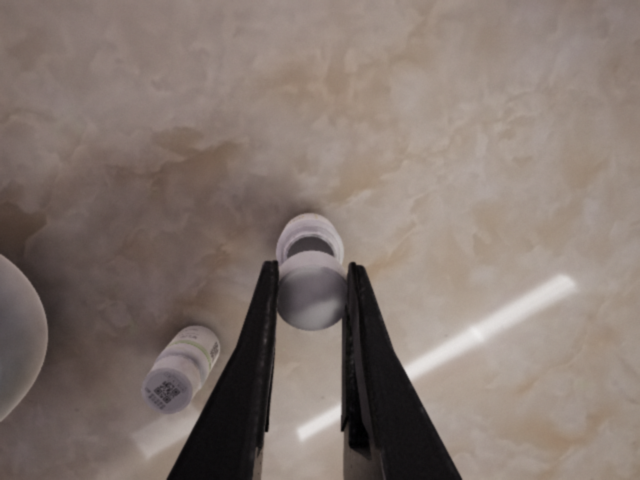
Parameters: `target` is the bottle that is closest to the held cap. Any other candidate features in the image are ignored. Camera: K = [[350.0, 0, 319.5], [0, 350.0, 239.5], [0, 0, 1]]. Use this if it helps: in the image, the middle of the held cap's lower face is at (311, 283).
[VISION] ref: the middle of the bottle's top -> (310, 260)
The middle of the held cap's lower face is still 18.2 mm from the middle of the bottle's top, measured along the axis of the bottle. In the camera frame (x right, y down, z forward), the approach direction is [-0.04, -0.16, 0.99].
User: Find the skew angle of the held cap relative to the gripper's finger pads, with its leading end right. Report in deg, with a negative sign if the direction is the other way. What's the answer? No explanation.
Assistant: 0
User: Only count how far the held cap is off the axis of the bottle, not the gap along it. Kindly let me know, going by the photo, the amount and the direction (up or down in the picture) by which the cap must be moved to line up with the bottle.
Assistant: Up, 5 mm
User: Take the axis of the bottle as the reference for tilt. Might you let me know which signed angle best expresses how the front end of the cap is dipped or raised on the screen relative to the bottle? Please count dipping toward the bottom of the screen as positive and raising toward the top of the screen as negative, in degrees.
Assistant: -13°
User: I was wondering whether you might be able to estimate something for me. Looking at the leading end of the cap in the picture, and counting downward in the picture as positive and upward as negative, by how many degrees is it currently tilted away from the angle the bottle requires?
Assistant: -13°
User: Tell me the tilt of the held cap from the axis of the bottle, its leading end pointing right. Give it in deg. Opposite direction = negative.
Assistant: -1
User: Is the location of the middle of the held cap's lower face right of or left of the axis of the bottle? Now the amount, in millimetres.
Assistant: 0 mm
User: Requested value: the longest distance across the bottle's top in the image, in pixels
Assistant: 54 px
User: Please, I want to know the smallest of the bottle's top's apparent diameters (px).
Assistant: 52 px
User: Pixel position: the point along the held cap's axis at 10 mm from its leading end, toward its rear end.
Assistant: (312, 296)
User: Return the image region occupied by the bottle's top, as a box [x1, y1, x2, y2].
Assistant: [283, 233, 337, 286]
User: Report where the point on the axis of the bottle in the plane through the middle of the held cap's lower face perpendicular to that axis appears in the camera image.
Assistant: (311, 270)
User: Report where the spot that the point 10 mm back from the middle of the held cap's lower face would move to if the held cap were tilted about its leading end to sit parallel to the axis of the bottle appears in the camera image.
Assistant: (311, 290)
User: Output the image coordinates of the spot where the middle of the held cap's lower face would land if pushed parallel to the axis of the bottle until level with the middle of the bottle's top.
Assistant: (311, 271)
